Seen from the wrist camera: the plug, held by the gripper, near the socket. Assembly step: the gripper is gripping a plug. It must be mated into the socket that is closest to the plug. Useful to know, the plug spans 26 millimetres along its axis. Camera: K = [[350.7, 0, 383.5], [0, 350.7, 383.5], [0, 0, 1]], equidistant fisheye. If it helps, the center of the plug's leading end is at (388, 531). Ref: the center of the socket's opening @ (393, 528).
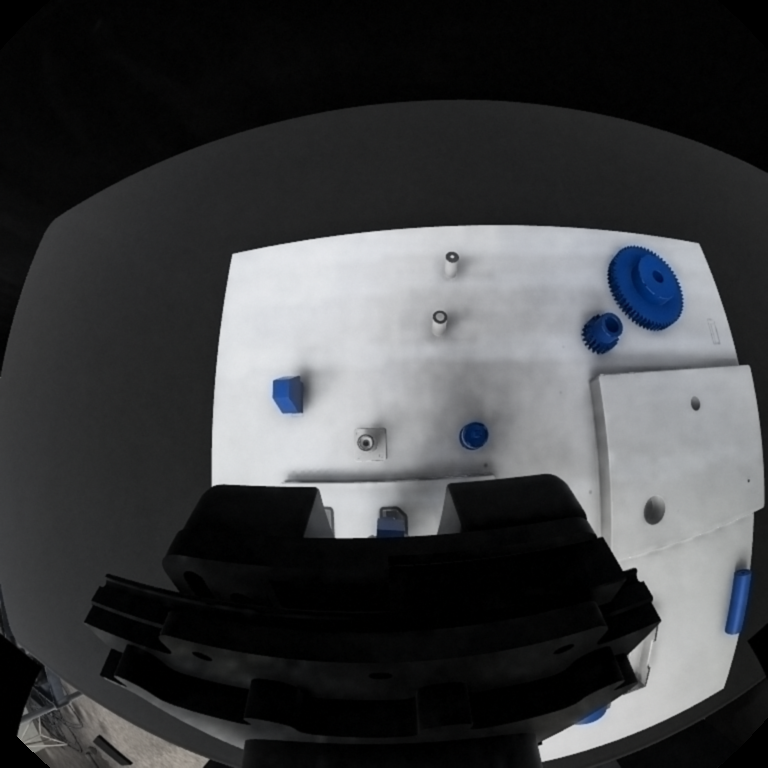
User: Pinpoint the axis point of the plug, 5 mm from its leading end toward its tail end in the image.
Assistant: (388, 535)
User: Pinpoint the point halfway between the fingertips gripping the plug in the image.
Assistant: (387, 542)
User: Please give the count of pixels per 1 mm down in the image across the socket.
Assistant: 1.9
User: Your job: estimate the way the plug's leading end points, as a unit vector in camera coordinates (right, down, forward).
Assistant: [0.00, 0.07, 1.00]
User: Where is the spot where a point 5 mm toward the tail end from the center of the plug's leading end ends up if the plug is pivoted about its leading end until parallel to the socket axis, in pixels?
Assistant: (387, 533)
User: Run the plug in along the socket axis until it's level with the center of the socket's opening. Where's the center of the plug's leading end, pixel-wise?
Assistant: (389, 531)
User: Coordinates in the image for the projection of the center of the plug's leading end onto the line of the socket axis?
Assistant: (392, 529)
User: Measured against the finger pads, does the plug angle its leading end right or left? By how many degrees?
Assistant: 0°
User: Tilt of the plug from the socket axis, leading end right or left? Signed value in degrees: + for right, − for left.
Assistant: -6
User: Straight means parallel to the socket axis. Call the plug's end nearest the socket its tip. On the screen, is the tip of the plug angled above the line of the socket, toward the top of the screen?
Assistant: Yes
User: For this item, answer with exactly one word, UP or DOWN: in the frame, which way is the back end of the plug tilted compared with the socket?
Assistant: DOWN
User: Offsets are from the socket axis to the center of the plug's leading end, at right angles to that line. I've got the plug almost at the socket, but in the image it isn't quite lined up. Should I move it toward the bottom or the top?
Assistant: top
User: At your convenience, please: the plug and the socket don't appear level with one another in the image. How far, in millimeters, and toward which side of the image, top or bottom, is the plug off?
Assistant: Toward the bottom, 1.5 mm
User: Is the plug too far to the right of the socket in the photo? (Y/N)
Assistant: N
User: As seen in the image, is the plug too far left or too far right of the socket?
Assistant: Too far left
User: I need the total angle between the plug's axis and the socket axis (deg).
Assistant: 11
